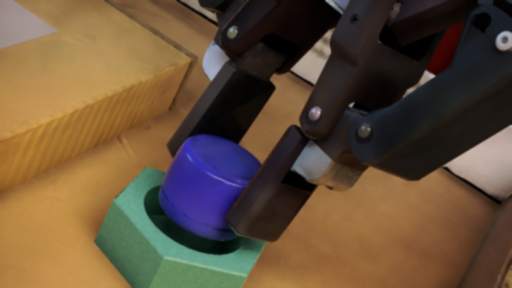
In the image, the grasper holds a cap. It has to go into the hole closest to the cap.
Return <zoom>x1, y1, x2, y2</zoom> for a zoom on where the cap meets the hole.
<zoom>110, 108, 290, 288</zoom>
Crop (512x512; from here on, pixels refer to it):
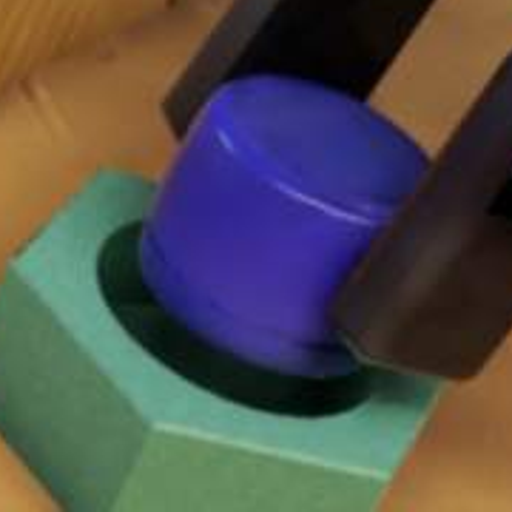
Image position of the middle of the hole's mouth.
(240, 314)
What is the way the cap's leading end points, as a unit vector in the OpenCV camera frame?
[-0.41, 0.81, 0.41]
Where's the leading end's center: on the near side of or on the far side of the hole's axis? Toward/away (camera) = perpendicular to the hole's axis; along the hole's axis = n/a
far side
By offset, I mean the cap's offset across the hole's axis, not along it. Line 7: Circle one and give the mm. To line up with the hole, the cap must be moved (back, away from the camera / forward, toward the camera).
Forward, toward the camera, 2.1 mm
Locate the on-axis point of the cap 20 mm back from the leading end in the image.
(327, 155)
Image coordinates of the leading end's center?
(257, 296)
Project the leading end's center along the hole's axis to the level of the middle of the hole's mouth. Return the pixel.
(250, 309)
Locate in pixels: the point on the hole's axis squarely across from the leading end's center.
(246, 301)
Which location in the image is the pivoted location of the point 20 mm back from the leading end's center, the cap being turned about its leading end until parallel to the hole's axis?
(328, 157)
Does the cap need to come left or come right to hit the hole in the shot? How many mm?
Left, 0.8 mm
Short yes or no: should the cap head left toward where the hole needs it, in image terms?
Yes
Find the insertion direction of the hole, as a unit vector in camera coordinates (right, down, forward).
[-0.42, 0.80, 0.43]
